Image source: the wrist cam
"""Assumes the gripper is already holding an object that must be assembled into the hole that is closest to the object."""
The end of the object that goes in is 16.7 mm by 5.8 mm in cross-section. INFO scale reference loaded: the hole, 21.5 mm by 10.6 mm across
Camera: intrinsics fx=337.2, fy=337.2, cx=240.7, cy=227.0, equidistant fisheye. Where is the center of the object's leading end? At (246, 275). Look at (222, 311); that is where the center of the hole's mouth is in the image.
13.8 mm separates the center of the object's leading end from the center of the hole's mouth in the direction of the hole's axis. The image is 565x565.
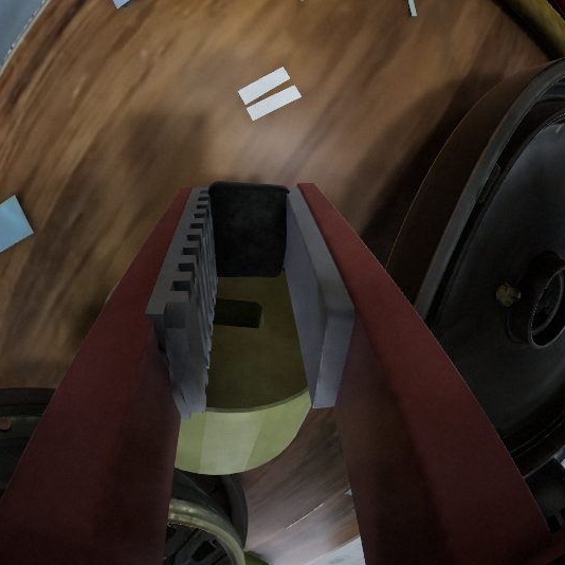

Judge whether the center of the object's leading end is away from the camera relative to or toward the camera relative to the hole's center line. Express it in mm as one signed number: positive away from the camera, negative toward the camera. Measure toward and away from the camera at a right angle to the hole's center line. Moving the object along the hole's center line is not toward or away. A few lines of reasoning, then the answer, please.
Leading end at (246, 275), hole at (222, 311)
Gap along the axis ≈ 13.8 mm
Pushed straight in, it lands at (238, 321)
Its miss has a component of 7.1 px toward the camera
Scale that way ≈ 2.54 px/mm
Offset = 7.1 / 2.54 = 2.8 mm
So: -2.8
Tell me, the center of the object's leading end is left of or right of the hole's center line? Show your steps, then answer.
Leading end at (246, 275), hole at (222, 311)
Gap along the axis ≈ 13.8 mm
Pushed straight in, it lands at (238, 321)
Its miss has a component of 17.5 px right
Scale that way ≈ 3.98 px/mm
Offset = 17.5 / 3.98 = 4.4 mm
So: right
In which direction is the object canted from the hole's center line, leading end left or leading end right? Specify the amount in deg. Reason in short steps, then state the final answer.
Leading end at (246, 275)
20 mm back along its center line: (251, 191)
If it were straight, that would be at (261, 192)
The difference has a component of 9.8 px left
At about 5.0 px/mm, that's 9.8 / 5.0 = 2.0 mm
Its tail end leans asin(2.0 / 20) = 6° that way, so its leading end points right
So: right, 6°
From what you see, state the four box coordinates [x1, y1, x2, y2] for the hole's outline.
[179, 295, 264, 328]
